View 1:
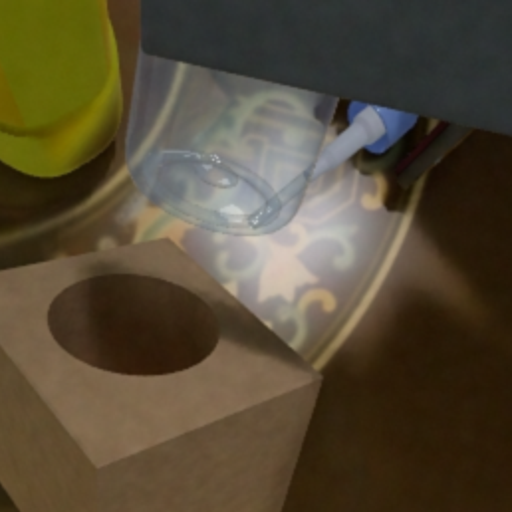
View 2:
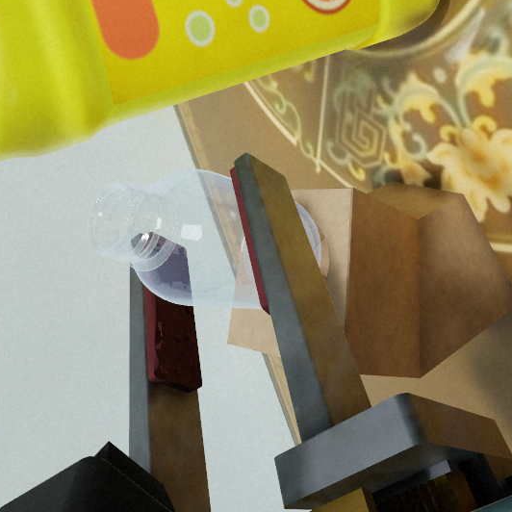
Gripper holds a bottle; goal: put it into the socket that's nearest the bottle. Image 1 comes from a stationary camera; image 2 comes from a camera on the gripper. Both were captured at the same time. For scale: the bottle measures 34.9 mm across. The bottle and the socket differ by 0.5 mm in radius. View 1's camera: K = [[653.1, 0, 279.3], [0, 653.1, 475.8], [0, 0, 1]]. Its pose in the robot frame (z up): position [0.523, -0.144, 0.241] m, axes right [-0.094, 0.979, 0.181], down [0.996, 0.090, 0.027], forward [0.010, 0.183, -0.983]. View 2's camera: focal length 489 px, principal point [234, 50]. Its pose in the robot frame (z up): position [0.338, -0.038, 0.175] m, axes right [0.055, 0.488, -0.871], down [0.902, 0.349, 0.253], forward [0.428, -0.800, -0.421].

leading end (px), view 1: [211, 192]
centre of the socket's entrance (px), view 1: [136, 320]
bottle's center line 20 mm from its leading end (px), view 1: [238, 84]
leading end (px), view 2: [279, 251]
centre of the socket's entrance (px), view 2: [289, 260]
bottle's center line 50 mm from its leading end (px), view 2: [177, 230]
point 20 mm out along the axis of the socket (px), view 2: [256, 250]
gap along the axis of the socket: 26.2 mm
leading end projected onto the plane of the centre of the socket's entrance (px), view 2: [323, 264]
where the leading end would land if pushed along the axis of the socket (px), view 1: [197, 305]
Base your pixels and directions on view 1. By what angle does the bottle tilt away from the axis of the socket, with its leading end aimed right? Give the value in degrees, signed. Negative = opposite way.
-6.6
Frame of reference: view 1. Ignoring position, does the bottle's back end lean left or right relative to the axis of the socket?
right
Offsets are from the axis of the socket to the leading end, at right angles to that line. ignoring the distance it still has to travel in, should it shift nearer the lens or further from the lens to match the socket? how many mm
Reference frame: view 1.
nearer the lens, 8.9 mm
